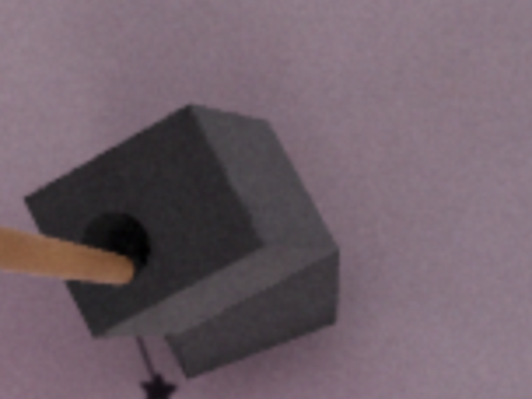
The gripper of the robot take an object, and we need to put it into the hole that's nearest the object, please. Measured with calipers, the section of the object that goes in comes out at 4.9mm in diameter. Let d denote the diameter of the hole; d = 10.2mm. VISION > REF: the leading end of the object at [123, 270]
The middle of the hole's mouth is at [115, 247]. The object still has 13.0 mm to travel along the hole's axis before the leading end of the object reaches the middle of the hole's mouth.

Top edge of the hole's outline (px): [115, 211]
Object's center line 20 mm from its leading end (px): [70, 260]
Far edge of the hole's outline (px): [80, 246]
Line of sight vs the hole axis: 19°
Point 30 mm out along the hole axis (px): [41, 244]
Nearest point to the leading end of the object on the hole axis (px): [84, 246]
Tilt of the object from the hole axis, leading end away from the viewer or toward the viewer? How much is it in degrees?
Toward, 1°
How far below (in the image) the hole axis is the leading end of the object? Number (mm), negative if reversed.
+3
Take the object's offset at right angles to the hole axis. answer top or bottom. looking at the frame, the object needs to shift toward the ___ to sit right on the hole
top
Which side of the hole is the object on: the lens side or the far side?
the lens side
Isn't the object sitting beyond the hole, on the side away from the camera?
No
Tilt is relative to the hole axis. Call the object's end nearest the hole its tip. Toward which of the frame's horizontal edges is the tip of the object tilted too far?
Toward the bottom edge
